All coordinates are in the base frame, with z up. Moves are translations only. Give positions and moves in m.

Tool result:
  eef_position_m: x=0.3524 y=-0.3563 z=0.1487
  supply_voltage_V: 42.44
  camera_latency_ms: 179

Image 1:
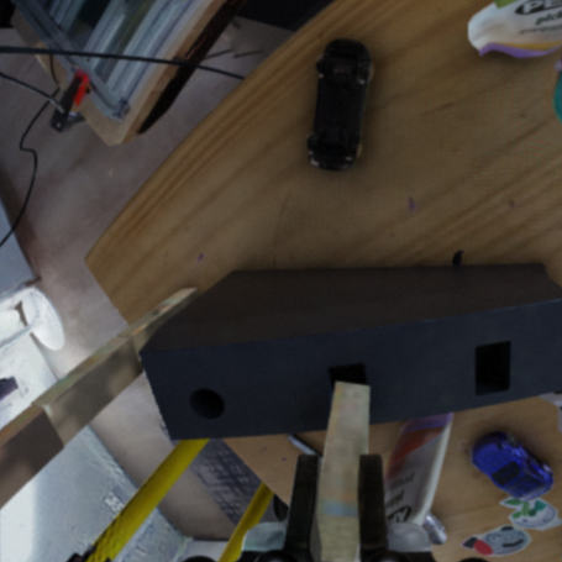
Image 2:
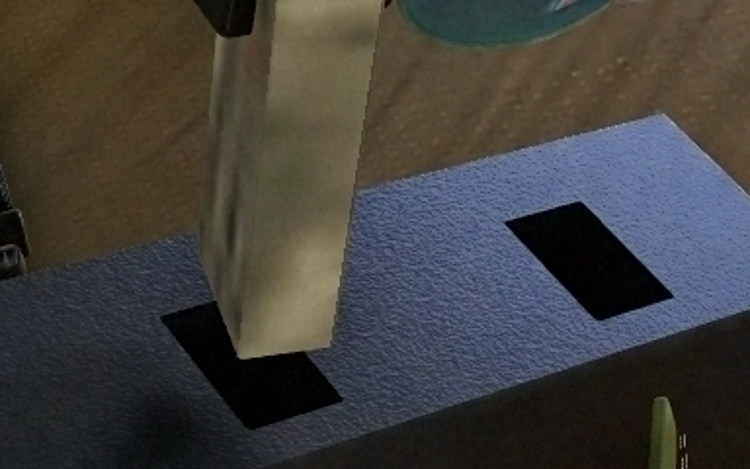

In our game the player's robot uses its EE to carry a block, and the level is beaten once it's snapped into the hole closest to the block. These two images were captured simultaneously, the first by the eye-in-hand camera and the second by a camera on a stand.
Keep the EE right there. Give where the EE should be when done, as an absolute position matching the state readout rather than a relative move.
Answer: x=0.3524 y=-0.3563 z=0.1487
